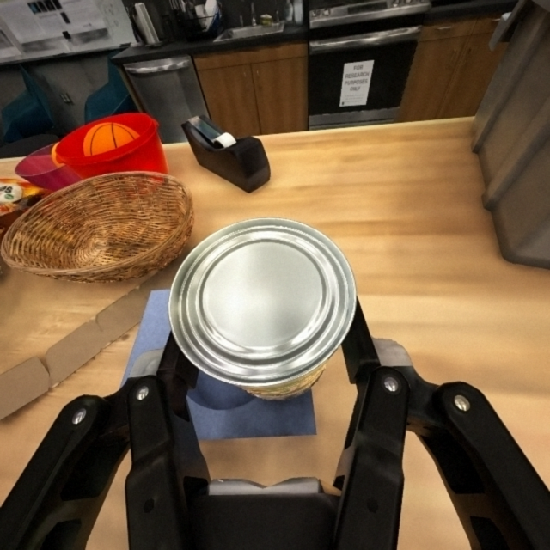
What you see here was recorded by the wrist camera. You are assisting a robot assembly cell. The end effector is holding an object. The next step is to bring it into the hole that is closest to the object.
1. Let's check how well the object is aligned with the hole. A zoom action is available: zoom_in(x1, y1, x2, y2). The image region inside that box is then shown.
zoom_in(100, 210, 420, 530)
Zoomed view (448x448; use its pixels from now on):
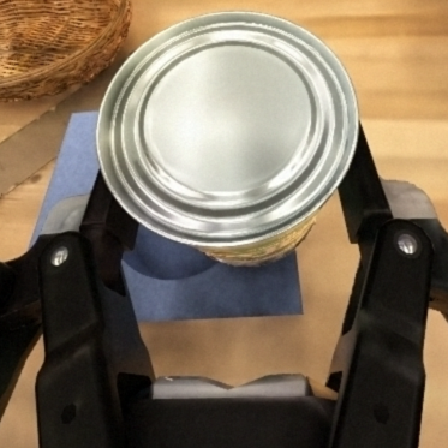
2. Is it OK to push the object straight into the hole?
No. Tilt the object's rear end 2.3° to the left and 3.5° toward the top of the picture, pivoting on its leading end. Shift the object 33.2 mm to the left. Then push it straight in.
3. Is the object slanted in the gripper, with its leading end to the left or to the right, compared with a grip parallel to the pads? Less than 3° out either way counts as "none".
none
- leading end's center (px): (246, 183)
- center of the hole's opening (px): (180, 193)
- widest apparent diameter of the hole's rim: 162 px
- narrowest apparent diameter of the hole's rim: 138 px
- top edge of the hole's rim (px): (187, 126)
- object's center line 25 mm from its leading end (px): (242, 166)
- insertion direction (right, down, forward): [0.12, 0.57, 0.81]
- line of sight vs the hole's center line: 24.8°
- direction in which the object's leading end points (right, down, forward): [0.08, 0.52, 0.85]
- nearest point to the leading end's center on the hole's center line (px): (176, 189)
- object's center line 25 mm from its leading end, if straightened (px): (239, 163)
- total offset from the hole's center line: 33.2 mm
